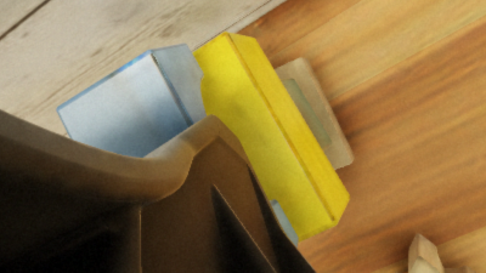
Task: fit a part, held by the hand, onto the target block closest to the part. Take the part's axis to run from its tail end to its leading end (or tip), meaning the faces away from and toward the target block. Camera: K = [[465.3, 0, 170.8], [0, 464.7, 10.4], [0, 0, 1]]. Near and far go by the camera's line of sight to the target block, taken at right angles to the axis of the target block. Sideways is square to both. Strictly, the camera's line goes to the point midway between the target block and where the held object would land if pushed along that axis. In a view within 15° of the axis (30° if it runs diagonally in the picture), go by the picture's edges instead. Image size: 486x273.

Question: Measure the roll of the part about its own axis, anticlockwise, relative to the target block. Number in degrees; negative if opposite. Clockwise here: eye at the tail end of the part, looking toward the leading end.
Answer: -2
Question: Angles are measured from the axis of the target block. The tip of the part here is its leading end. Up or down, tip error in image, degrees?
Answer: Up 10°
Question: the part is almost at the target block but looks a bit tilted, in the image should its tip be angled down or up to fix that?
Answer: its tip should be angled down.
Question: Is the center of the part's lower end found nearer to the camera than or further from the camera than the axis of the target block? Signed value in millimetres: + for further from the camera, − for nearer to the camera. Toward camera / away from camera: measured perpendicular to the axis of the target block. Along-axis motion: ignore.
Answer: 10
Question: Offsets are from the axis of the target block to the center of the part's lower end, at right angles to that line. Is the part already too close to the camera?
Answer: No
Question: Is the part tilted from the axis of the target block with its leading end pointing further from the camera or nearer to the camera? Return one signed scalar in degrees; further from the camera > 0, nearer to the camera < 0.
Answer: 5
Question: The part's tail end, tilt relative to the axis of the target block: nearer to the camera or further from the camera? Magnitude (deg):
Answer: 5° nearer
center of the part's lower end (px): (196, 159)
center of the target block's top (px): (235, 143)
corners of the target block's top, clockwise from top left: (151, 78), (225, 28), (340, 225), (245, 268)
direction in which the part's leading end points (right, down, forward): [0.32, 0.01, 0.95]
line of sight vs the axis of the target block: 21°
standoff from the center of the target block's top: 6 mm
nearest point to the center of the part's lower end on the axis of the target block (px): (227, 146)
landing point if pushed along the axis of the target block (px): (205, 155)
